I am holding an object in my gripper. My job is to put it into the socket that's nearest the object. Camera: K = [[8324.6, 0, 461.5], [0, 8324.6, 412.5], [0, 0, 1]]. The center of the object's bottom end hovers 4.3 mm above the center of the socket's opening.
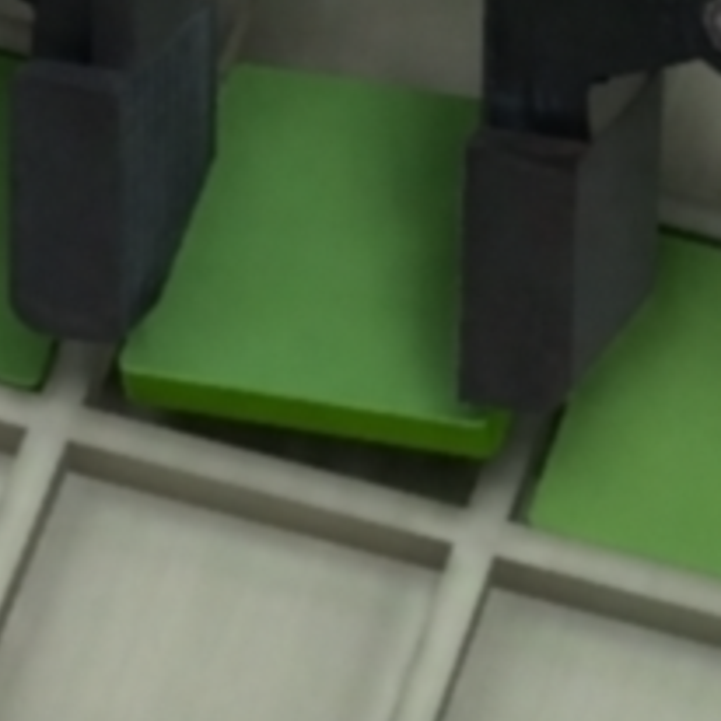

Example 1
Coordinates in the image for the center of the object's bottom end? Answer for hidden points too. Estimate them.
(366, 273)
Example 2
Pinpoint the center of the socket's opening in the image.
(333, 302)
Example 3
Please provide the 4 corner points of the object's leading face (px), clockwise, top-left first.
(241, 93), (605, 147), (495, 460), (123, 400)
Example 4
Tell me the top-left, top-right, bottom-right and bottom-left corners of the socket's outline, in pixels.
(203, 100), (582, 200), (467, 511), (78, 406)
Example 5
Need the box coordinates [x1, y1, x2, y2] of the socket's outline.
[78, 100, 582, 511]
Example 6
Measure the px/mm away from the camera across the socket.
12.1
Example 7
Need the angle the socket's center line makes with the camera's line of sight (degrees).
36.3
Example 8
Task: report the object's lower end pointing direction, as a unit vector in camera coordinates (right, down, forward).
[0.15, 0.58, 0.80]
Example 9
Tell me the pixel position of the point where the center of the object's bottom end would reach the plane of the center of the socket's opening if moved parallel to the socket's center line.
(364, 312)
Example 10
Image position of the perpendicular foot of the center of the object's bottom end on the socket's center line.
(334, 263)
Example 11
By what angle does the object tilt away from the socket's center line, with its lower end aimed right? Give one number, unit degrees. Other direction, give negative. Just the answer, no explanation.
10.7
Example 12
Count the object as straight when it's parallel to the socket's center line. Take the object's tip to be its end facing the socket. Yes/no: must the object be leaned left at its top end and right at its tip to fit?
no
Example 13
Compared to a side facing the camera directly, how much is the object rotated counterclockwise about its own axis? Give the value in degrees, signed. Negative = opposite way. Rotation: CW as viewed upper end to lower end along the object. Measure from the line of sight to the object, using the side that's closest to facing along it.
-29.2
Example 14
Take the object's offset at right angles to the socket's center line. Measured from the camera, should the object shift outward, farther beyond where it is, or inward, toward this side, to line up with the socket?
Outward
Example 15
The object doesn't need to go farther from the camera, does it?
Yes, it does.
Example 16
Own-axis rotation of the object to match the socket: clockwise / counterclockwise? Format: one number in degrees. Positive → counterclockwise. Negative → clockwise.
0.0
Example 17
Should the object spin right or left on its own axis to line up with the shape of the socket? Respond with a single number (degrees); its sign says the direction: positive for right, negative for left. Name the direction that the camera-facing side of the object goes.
0.0
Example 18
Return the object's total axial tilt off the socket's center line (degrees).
10.7
